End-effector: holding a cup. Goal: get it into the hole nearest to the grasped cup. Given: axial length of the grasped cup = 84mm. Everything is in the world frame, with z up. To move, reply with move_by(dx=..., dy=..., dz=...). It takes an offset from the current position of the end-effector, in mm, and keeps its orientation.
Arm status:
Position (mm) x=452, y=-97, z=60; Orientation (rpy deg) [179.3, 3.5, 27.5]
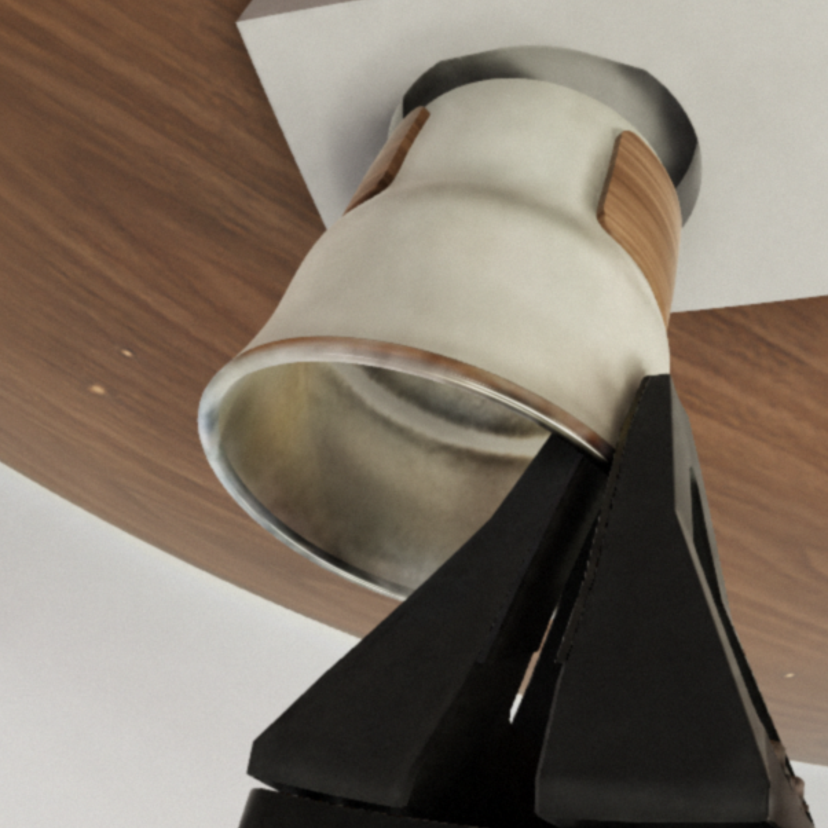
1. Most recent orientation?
[179.3, 3.5, 27.5]
